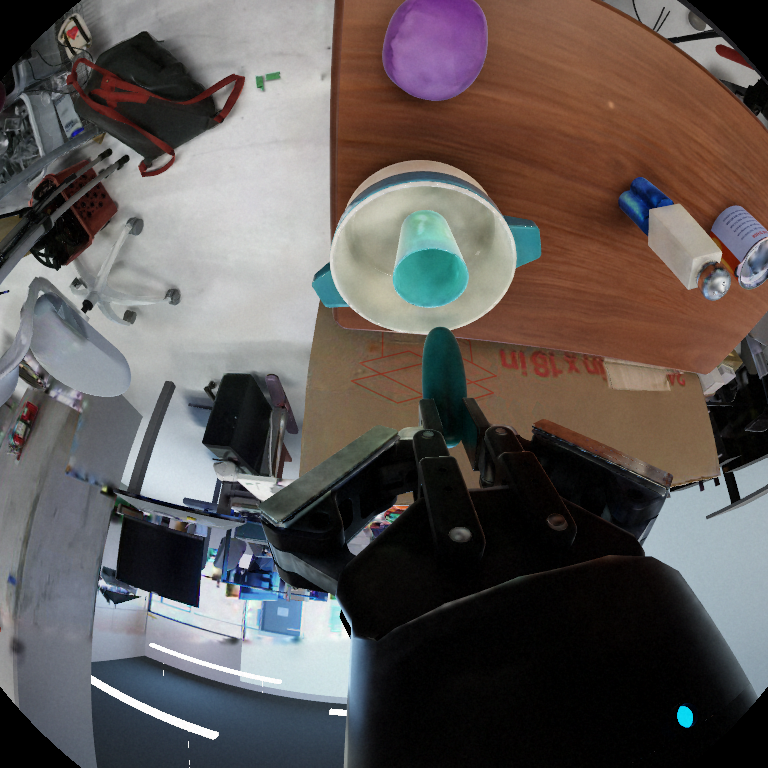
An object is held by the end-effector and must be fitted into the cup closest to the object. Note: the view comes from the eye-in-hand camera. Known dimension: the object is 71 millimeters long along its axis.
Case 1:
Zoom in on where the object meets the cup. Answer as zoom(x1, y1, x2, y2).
zoom(330, 170, 610, 450)
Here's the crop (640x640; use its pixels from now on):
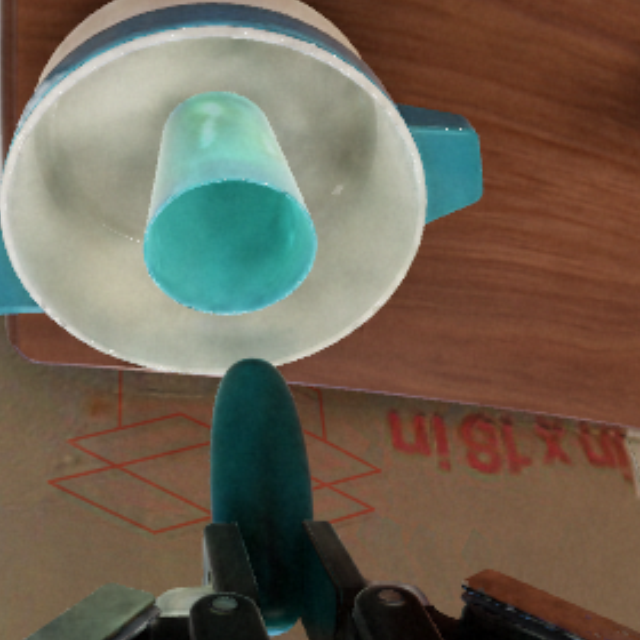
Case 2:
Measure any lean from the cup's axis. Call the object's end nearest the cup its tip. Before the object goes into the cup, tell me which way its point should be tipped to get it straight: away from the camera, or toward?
Away
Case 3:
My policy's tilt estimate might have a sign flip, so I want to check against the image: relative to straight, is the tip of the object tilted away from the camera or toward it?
The tip is tilted toward the camera.
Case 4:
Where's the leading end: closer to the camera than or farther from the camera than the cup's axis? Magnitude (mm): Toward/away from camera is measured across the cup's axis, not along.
12 mm farther
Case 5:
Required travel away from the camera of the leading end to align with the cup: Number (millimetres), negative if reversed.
-12
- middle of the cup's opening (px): (230, 251)
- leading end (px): (250, 365)
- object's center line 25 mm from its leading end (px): (257, 450)
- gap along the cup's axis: 33 mm
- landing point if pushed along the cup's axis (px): (241, 282)
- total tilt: 10°
